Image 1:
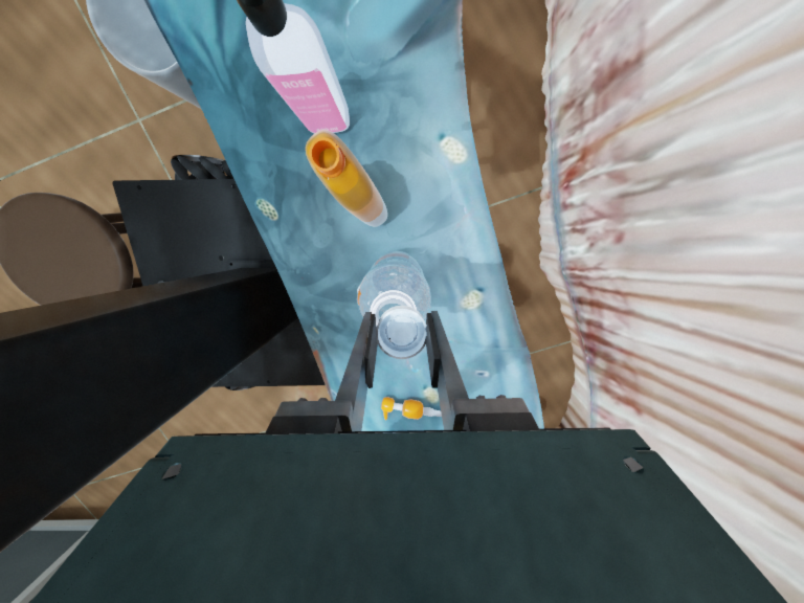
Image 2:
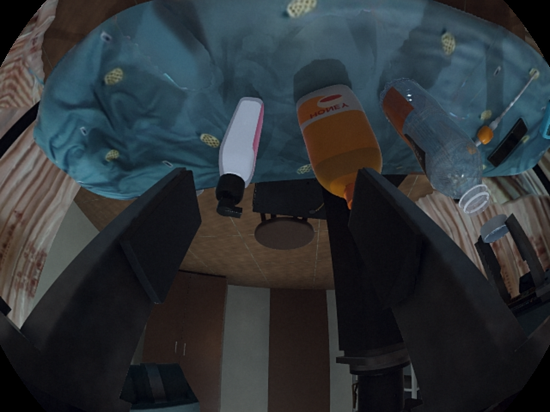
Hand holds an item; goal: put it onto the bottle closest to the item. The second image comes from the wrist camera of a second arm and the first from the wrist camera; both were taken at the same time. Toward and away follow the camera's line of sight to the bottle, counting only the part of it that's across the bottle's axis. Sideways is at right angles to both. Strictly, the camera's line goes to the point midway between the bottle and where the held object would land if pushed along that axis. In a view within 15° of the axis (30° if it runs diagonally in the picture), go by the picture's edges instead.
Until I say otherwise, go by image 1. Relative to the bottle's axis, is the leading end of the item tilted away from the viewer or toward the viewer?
Away

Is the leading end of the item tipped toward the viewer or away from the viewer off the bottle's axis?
Away

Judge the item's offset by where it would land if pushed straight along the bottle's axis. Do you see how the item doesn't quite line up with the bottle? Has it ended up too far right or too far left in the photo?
It's ended up too far right.
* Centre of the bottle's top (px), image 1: [392, 318]
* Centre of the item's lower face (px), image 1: [401, 329]
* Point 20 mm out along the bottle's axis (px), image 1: [391, 328]
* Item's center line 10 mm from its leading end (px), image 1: [401, 333]
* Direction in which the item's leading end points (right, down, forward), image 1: [0.00, -0.17, 0.99]
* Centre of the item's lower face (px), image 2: [493, 223]
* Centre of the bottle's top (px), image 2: [479, 208]
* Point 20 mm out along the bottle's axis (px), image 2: [487, 224]
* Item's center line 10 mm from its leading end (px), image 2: [496, 232]
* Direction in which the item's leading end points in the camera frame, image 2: [0.10, -0.79, 0.60]
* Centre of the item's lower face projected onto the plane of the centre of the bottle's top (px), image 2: [483, 204]
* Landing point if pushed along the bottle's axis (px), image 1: [401, 318]
